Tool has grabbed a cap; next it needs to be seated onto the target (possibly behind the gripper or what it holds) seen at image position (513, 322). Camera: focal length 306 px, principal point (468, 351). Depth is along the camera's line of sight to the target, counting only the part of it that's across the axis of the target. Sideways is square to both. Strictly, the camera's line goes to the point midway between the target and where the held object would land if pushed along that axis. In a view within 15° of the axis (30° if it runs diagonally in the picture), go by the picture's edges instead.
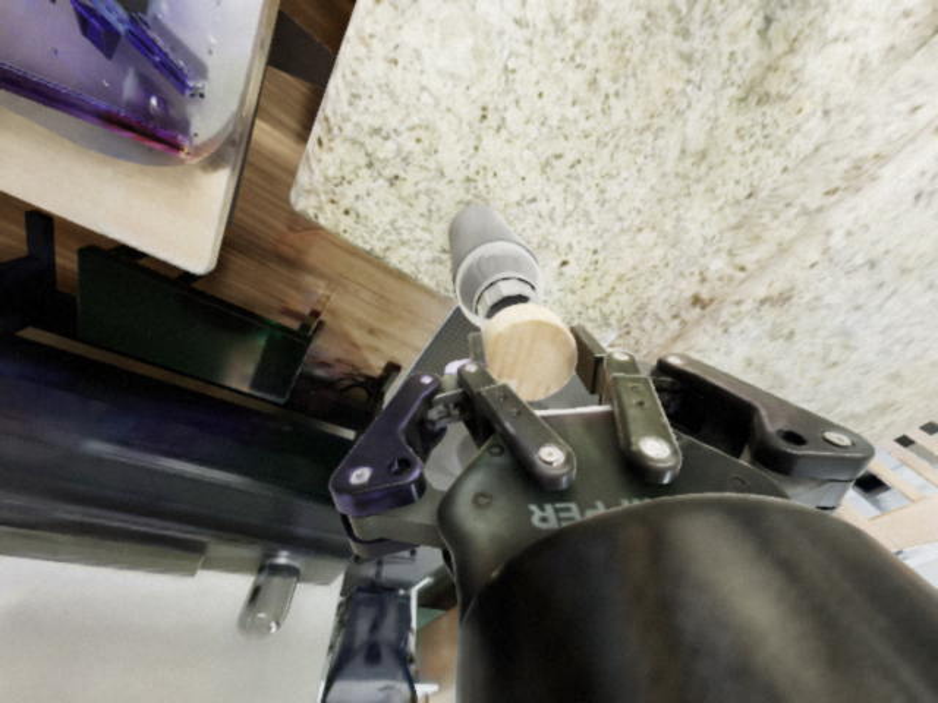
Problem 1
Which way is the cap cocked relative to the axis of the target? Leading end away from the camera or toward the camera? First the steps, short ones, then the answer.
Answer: If it were straight, the cap would be seen about 36° from end-on
It's seen about 27° from end-on
Its tail end leans 36 - 27 = 9° toward the camera, so its leading end points away from the camera
=> Away
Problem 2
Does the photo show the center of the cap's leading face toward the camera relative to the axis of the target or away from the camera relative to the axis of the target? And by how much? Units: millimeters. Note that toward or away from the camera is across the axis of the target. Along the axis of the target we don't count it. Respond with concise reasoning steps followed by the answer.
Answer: Leading end at (522, 344), target at (513, 322)
Gap along the axis ≈ 25.5 mm
Pushed straight on, it lands at (513, 322)
Its miss has a component of 0.7 px away from the camera
Scale that way ≈ 1.32 px/mm
Offset = 0.7 / 1.32 = 0.5 mm
=> Away, 0.5 mm
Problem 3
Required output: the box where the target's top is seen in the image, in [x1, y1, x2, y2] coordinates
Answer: [480, 291, 546, 349]
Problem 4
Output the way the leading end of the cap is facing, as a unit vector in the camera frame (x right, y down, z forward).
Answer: [-0.03, -0.43, 0.90]
